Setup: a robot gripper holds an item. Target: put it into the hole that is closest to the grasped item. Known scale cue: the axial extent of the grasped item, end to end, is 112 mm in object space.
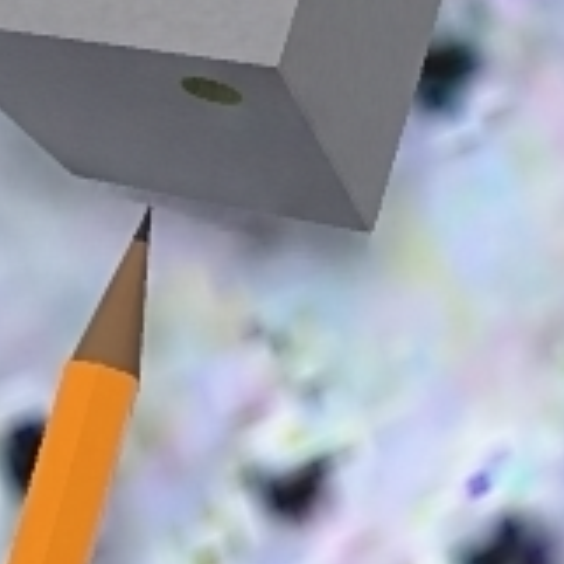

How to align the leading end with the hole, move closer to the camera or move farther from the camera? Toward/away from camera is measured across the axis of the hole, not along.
Closer
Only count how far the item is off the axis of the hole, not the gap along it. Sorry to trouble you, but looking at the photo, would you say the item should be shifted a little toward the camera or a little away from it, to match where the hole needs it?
toward
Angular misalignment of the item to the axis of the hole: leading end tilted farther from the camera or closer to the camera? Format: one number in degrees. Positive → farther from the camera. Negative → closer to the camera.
5
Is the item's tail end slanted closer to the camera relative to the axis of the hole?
Yes
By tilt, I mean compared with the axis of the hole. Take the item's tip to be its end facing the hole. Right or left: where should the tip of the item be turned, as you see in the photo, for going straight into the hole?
right
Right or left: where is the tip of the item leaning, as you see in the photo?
left
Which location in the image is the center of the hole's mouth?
(211, 91)
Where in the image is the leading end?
(150, 204)
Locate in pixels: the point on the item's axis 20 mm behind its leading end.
(94, 403)
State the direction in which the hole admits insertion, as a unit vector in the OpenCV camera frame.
[0.31, -0.95, 0.10]
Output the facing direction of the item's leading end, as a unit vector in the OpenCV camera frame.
[0.28, -0.94, 0.19]
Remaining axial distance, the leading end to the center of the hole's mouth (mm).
10.7 mm
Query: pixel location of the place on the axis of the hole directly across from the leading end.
(177, 199)
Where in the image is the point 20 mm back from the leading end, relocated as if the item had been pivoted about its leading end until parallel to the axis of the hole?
(87, 404)
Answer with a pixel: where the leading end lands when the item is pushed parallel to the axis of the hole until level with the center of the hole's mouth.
(183, 100)
